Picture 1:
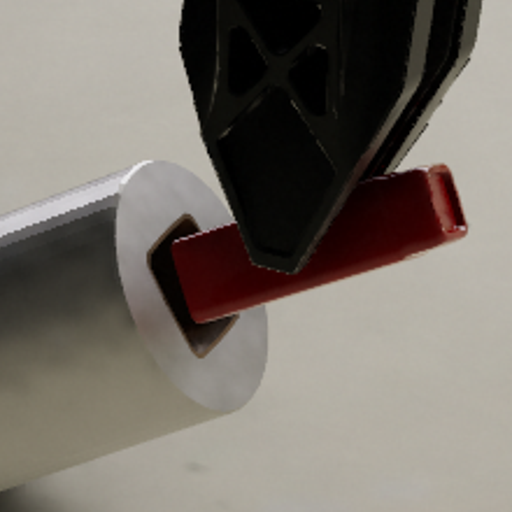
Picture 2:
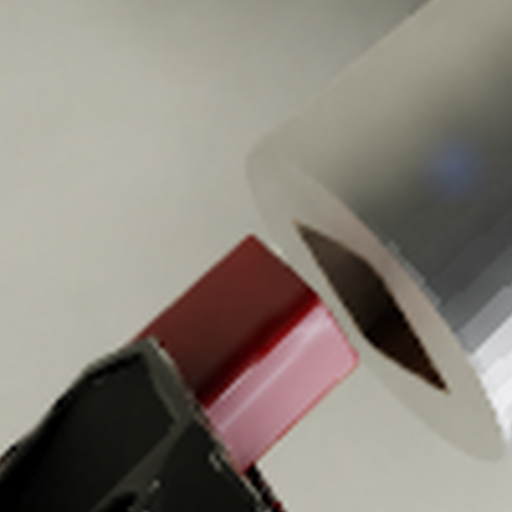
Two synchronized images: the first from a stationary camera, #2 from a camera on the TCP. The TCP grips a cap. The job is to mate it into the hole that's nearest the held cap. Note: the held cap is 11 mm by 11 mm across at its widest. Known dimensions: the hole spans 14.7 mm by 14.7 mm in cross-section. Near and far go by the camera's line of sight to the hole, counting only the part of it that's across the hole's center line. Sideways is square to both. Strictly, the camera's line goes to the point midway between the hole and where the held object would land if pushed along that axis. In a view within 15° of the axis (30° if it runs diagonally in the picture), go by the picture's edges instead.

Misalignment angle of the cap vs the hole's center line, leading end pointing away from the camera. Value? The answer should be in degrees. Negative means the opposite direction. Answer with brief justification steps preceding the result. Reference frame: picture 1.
If it were straight, the cap would be seen about 60° from end-on
It's seen about 65° from end-on
Its back end leans 65 - 60 = 5° farther from the camera, so its leading end points closer to the camera
Answer: -5
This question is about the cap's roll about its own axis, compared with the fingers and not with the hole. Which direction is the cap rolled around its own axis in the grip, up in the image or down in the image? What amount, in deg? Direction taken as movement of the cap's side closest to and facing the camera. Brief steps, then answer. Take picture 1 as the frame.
Across its leading end, its midline runs from (185, 237) to (211, 321)
Square in the fingers, that would run from (183, 238) to (213, 320)
So it's rolled about 9° up in the image
Answer: Up, 9 degrees
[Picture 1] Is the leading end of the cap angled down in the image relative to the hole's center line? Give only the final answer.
No
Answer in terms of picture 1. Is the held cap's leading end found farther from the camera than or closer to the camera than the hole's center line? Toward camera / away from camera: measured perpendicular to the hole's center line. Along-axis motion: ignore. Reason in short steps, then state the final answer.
Picture 1: leading end at (198, 279), hole at (193, 285)
Picture 2: leading end at (305, 296), hole at (370, 306)
Let g be the gap along the axis, d the offset away from picture 1's camera, and s the offset downward in picture 1
s ≈ -0.5 mm
In picture 1 it looks 0.8 mm out along the axis: 0.86 g + 0.51 d = 0.8
In picture 2 it looks -4.0 mm across the axis (down is positive): 0.69 d - 0.73 s = -4.0
Solving: g = 4.7 mm, d = -6.3 mm
Answer: Closer
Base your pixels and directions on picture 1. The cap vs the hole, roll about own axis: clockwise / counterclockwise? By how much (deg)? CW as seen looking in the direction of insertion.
Clockwise, 18 degrees
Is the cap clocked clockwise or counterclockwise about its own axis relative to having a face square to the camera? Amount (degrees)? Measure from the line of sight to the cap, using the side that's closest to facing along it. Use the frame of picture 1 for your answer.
Clockwise, 1 degree
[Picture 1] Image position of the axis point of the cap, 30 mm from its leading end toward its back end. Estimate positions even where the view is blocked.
(410, 212)
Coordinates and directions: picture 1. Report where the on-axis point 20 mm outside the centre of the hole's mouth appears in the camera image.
(324, 238)
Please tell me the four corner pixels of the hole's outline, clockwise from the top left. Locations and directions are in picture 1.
(189, 211), (240, 311), (197, 360), (145, 258)
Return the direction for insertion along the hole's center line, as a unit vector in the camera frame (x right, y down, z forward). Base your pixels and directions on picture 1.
[-0.83, 0.28, 0.48]
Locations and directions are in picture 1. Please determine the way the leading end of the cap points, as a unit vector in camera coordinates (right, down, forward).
[-0.88, 0.26, 0.40]
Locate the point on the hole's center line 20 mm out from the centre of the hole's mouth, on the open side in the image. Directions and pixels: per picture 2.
(184, 470)
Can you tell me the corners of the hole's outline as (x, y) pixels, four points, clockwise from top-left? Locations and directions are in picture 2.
(290, 218), (373, 263), (453, 397), (367, 345)
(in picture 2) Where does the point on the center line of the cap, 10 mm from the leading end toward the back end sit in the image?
(212, 383)
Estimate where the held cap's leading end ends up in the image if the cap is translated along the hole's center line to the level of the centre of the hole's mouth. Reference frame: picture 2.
(349, 258)
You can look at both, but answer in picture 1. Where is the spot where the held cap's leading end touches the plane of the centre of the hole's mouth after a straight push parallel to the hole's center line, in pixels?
(167, 290)
